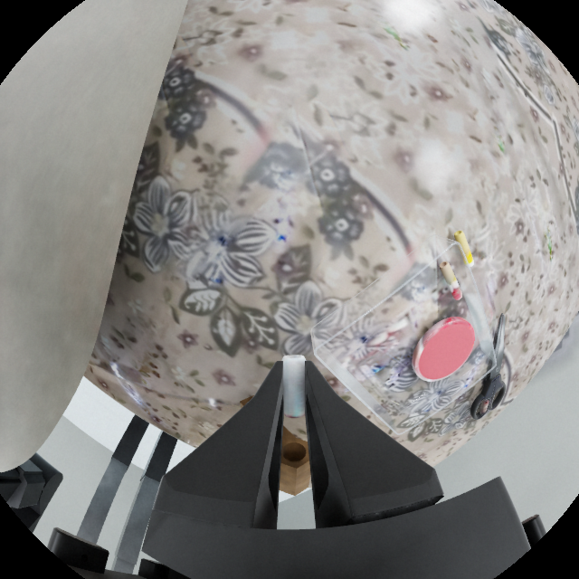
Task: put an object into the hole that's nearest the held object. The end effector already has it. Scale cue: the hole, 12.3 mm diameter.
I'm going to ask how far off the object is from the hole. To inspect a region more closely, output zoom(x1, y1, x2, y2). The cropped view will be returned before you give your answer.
zoom(200, 330, 380, 510)
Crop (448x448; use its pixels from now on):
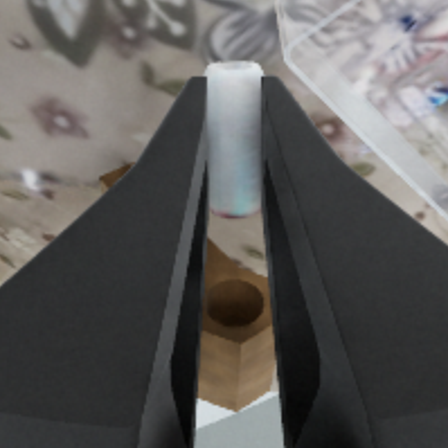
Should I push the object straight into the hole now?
No. Swing the object's back end 27° toward the viewer, pivoting on its leading end. Move the object 6.9 mm toward the viewer. Then guide it straight in.
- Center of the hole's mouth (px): (234, 302)
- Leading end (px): (234, 209)
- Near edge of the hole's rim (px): (233, 327)
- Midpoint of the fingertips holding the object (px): (233, 101)
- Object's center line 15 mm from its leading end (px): (234, 135)
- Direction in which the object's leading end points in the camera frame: [0.01, 1.00, -0.09]
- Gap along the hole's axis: 24.0 mm
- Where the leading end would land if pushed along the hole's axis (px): (232, 276)
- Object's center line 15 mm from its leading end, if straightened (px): (236, 155)
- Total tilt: 27°
